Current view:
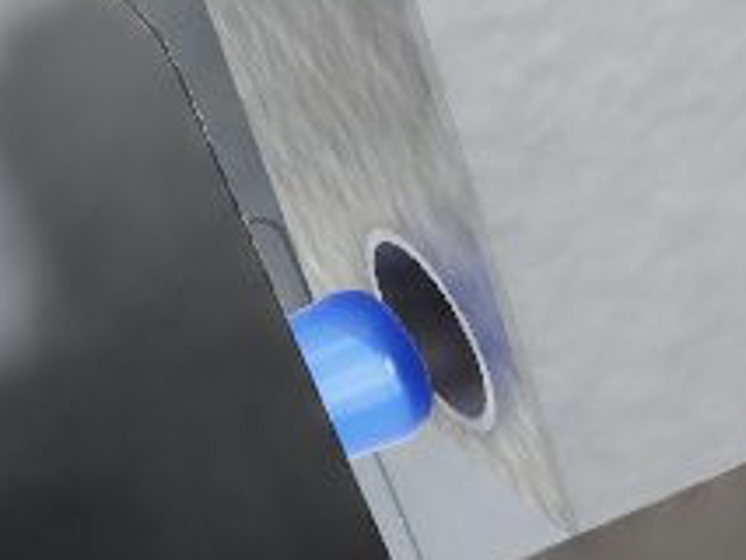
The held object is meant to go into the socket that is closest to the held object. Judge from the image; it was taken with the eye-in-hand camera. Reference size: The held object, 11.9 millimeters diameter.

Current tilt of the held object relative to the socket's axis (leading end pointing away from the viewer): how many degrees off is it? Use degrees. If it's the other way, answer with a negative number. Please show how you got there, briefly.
If it were straight, the held object would be seen about 75° from end-on
It's seen about 75° from end-on
Its back end leans 75 - 75 = 0°
So: 0
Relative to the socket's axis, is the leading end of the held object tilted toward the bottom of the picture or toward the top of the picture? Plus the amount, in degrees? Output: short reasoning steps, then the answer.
Leading end at (399, 351)
10 mm back along its center line: (271, 411)
If it were straight, that would be at (272, 412)
The difference has a component of 1.4 px toward the top of the picture
At about 13.77 px/mm, that's 1.4 / 13.77 = 0.1 mm
Its back end leans asin(0.1 / 10) = 1° that way, so its leading end points toward the bottom of the picture
So: Down, 1°
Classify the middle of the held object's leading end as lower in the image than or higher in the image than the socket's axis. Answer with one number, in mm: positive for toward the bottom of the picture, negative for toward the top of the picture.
0.5
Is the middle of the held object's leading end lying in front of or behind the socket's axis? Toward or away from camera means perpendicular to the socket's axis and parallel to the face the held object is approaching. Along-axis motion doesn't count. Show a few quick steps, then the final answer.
Leading end at (399, 351), socket at (427, 330)
Gap along the axis ≈ 1.5 mm
Pushed straight in, it lands at (419, 342)
Its miss has a component of 13.4 px away from the viewer
Scale that way ≈ 4.24 px/mm
Offset = 13.4 / 4.24 = 3.2 mm
So: Behind
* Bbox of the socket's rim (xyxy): [373, 241, 486, 419]
